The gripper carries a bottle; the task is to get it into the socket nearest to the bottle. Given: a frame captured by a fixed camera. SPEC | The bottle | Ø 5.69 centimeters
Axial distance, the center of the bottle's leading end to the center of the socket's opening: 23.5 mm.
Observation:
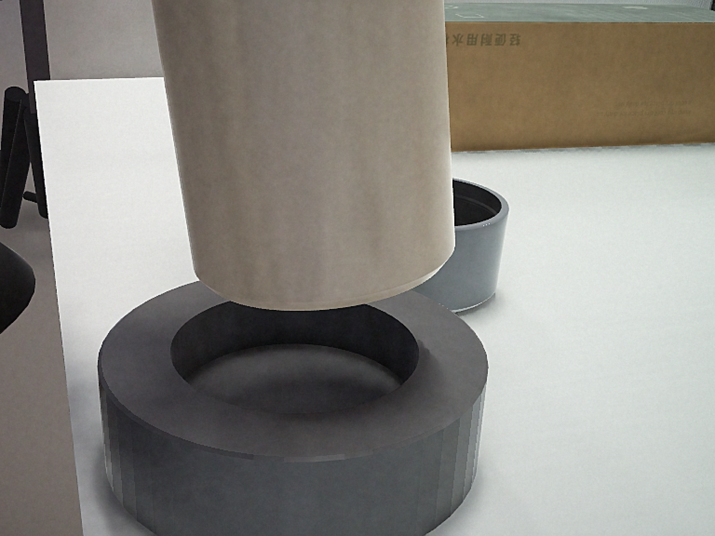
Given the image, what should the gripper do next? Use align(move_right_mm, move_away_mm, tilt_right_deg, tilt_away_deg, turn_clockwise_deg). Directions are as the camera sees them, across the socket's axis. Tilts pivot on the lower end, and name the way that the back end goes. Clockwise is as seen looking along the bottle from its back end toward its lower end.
align(-6.2, 4.7, 7, -3, 0)
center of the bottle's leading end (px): (325, 262)
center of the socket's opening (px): (295, 345)
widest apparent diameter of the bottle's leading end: 250 px
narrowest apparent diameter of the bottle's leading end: 88 px
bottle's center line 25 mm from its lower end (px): (314, 151)
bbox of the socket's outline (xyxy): [170, 292, 418, 413]
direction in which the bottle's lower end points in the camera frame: [0.08, 0.93, 0.36]
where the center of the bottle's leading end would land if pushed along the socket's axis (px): (322, 355)
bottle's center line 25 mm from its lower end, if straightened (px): (329, 152)
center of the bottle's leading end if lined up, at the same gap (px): (297, 253)
